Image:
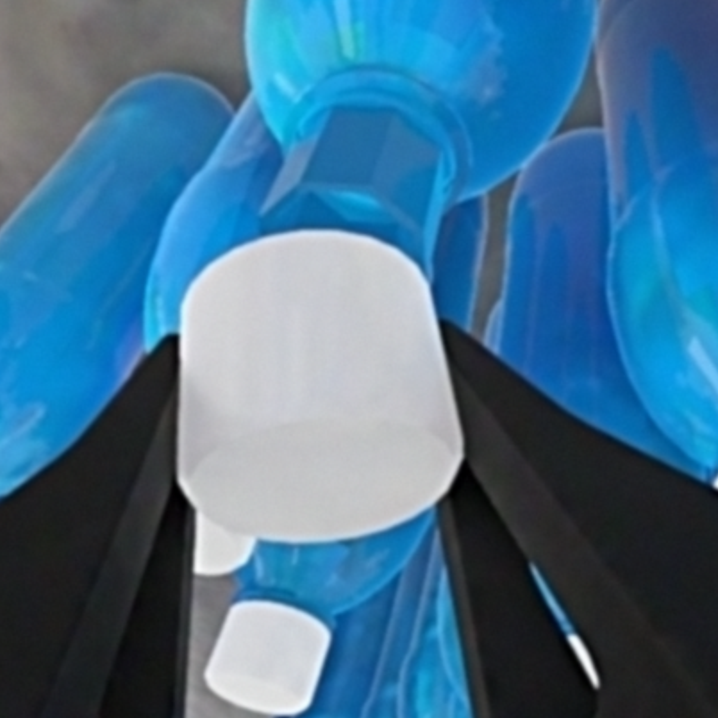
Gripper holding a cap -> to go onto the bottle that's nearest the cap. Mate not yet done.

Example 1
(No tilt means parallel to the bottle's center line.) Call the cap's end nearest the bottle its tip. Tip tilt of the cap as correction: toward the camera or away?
As correction, the tip should be tilted 2° away from the camera.
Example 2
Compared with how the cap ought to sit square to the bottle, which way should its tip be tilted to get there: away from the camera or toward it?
Away from the camera
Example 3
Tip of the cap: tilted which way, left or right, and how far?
20° to the left
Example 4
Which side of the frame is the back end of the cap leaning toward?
Right
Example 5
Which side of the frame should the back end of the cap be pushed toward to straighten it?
Left
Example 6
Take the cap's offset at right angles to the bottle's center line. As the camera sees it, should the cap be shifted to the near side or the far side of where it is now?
the far side
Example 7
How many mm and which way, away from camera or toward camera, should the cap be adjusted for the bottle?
3.5 mm away from the camera.
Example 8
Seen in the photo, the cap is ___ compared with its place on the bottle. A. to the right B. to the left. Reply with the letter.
B
